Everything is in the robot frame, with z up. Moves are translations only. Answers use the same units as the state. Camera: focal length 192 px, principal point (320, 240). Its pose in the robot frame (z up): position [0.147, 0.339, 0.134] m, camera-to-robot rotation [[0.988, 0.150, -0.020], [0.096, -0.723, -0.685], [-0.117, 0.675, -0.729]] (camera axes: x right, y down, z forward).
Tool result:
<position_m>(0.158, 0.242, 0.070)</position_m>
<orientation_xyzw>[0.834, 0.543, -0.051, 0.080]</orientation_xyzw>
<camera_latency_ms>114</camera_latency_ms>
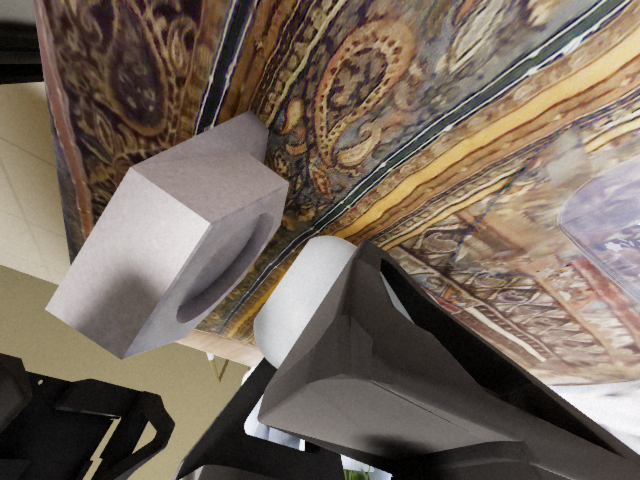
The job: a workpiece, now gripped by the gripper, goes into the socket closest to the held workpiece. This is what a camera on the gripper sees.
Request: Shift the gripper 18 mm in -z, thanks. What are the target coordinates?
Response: (0.158, 0.242, 0.052)
